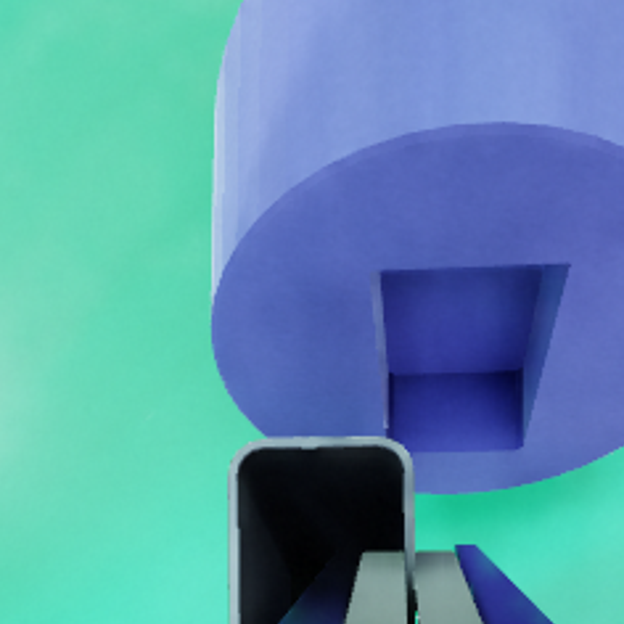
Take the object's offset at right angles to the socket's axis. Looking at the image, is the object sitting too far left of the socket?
Yes

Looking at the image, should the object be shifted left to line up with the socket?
No

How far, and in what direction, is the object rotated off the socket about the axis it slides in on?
2 degrees clockwise

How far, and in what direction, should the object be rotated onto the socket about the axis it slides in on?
2 degrees counterclockwise

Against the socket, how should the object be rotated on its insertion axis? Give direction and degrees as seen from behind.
Anticlockwise 2°

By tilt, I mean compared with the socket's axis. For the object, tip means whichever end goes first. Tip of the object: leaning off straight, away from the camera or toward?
Toward

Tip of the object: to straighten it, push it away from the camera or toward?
Away

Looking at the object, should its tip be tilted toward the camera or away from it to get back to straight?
away
